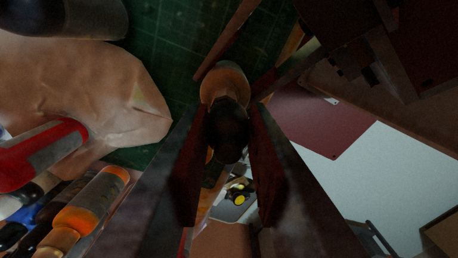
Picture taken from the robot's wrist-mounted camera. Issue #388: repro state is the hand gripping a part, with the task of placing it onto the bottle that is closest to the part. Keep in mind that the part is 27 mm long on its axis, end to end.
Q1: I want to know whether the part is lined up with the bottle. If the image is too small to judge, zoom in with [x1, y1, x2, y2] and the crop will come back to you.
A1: [180, 70, 290, 180]
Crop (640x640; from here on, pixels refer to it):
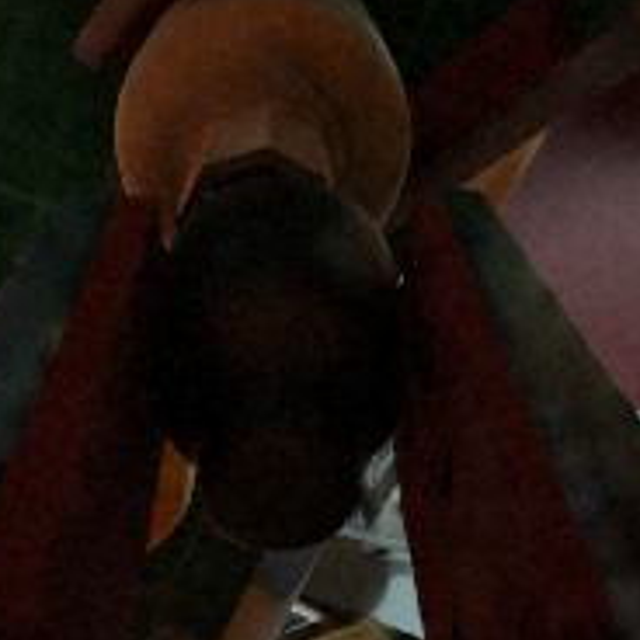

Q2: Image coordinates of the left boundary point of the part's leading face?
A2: (165, 276)

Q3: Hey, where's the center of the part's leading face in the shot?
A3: (278, 279)

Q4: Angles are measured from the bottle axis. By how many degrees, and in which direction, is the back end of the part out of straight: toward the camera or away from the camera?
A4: 5.5°, away from the camera

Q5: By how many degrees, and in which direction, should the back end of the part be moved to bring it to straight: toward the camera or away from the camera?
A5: 5.5°, toward the camera

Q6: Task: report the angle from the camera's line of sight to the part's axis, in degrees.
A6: 29.6

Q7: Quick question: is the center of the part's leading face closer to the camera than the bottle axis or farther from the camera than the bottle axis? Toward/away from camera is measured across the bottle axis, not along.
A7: Farther

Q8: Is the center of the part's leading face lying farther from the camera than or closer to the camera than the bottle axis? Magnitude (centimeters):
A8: 0.3 cm farther

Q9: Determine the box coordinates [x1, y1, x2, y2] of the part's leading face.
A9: [165, 174, 391, 370]

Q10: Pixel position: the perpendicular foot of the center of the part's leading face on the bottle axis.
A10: (259, 250)

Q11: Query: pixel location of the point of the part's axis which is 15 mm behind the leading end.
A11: (278, 382)

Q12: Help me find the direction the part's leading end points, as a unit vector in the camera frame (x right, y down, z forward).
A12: [0.00, -0.56, 0.83]

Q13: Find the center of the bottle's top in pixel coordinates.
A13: (260, 229)

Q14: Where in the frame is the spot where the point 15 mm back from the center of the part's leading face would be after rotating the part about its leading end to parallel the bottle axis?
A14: (278, 365)
